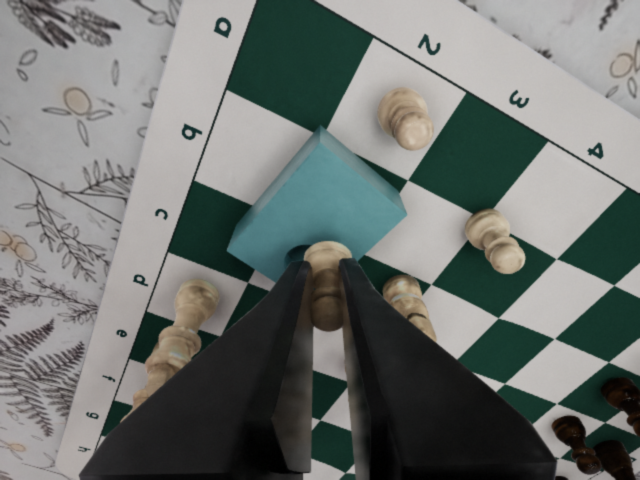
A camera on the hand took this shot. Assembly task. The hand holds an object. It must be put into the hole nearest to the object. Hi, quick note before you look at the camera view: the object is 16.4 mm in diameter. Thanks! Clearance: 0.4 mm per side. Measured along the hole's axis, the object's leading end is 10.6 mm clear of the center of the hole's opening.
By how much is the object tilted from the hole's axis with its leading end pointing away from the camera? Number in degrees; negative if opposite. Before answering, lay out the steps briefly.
If it were straight, the object would be seen about 34° from end-on
It's seen about 44° from end-on
Its tail end leans 44 - 34 = 10° farther from the camera, so its leading end points closer to the camera
=> -10
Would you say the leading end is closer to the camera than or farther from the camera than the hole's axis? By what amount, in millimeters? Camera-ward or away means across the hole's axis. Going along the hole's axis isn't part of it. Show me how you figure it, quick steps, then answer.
Leading end at x=327, y=258, hole at x=306, y=264
Gap along the axis ≈ 10.6 mm
Pushed straight in, it lands at x=327, y=242
Its miss has a component of 22.4 px closer to the camera
Scale that way ≈ 2.26 px/mm
Offset = 22.4 / 2.26 = 9.9 mm
=> 9.9 mm closer
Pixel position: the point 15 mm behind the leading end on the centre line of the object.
x=328, y=291
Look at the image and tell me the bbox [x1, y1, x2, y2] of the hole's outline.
[283, 244, 329, 282]
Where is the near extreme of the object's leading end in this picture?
x=328, y=240
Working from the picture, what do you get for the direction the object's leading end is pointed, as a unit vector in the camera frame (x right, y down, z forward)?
[0.01, -0.66, 0.75]
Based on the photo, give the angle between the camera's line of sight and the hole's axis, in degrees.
35
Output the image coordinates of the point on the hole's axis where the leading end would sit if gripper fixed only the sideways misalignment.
x=305, y=281
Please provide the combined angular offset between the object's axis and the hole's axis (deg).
10
